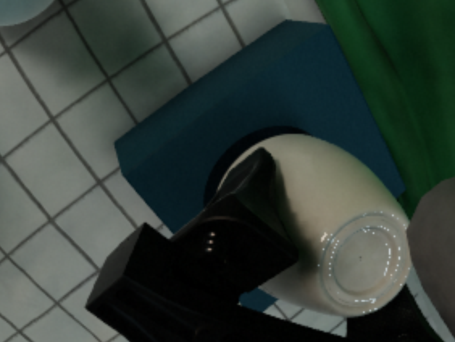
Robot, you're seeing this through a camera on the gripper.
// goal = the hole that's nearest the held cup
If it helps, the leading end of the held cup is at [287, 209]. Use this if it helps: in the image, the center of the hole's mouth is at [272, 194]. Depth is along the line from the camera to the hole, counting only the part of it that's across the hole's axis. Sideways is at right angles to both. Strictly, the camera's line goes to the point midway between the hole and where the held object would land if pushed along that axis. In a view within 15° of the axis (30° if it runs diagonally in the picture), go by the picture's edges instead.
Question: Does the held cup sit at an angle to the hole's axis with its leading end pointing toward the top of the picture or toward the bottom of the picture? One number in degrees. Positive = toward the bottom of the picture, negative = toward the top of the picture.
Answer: +3.6
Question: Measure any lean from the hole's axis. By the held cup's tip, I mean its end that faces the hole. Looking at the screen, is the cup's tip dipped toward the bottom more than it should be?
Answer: Yes
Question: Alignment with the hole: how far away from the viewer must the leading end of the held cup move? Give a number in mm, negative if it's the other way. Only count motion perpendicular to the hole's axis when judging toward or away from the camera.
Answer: +3.2
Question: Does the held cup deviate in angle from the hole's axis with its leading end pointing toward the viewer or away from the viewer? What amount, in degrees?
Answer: Away, 10.9°
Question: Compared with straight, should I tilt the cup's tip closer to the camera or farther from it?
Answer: Closer to the camera.
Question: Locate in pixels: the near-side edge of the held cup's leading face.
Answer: [232, 159]
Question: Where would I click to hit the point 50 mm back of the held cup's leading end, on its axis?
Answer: [334, 240]
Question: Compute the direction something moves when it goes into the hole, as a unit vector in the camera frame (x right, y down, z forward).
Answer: [-0.51, -0.26, 0.82]
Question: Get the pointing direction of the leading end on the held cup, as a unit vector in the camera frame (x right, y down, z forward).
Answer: [-0.44, -0.09, 0.89]
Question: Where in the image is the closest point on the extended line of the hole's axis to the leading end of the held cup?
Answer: [292, 212]
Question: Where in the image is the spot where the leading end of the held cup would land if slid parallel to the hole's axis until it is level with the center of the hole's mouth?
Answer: [268, 191]
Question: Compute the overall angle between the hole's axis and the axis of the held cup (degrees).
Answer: 11.4°
